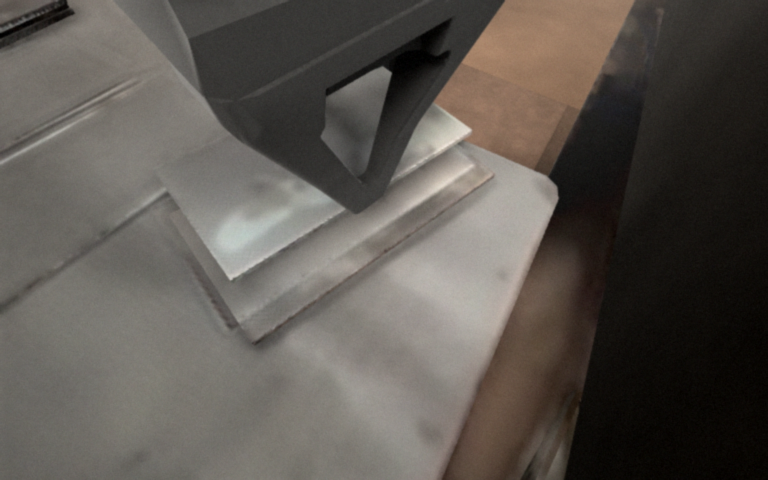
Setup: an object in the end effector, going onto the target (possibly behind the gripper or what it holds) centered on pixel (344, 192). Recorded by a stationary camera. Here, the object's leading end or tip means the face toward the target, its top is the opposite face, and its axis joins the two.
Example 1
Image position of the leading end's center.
(324, 152)

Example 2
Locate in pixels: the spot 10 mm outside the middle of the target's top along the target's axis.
(343, 174)

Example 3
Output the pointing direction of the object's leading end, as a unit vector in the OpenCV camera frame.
[-0.05, 0.54, 0.84]

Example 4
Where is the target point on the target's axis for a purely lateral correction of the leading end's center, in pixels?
(344, 186)

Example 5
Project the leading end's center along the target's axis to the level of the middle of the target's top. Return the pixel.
(325, 158)

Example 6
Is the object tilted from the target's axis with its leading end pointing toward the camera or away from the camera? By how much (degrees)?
toward, 1°

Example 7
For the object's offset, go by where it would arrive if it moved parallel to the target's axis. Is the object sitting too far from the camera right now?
Yes

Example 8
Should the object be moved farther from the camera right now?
No

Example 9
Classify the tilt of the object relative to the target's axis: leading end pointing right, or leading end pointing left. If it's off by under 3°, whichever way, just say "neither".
neither

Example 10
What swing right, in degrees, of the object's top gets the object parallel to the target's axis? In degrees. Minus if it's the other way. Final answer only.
1

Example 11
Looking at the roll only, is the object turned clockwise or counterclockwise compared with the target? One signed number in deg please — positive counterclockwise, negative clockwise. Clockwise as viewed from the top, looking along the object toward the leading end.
1

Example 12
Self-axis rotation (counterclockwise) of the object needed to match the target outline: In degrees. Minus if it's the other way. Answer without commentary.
-1

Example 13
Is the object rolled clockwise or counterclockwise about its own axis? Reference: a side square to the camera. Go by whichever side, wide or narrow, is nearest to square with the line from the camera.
counterclockwise
